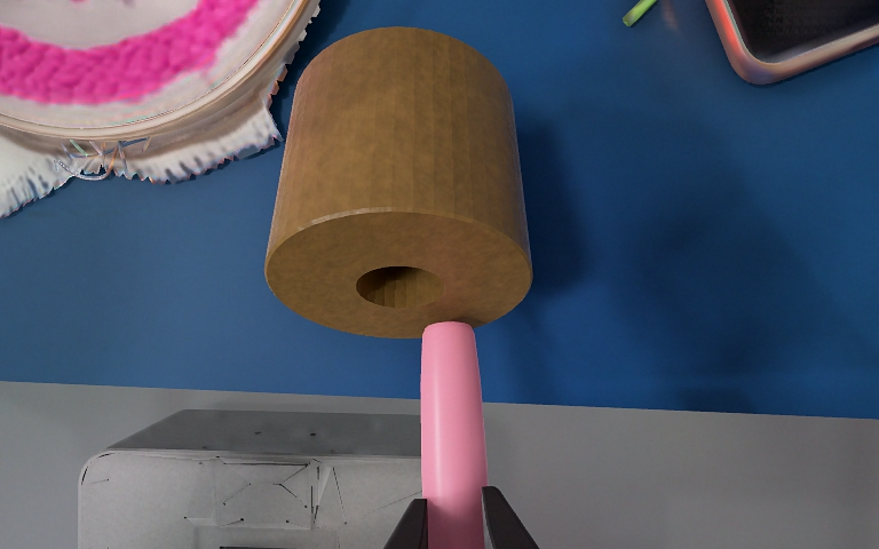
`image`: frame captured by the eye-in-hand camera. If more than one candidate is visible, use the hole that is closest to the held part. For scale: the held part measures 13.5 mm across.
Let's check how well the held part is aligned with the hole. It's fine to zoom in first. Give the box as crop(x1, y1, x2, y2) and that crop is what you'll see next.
crop(200, 99, 650, 549)
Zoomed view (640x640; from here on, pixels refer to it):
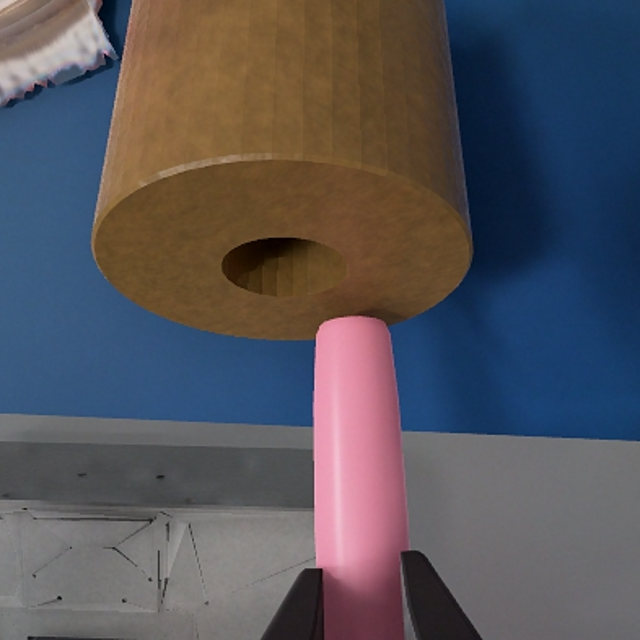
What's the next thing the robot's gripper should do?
Swing the held part's back end 8 degrees nearer to the camera, pivoting on its leading end. Shift the held part 10 mm to the left and 12 mm nearer to the camera. Then guide it straight in.
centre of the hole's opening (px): (285, 269)
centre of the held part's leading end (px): (352, 326)
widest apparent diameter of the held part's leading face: 74 px
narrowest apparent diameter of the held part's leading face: 20 px
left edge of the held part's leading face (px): (315, 327)
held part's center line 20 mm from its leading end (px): (358, 455)
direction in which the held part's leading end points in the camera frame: [-0.04, -0.93, 0.37]
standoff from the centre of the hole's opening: 4 mm
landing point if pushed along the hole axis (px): (352, 305)
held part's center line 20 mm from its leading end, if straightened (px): (355, 451)
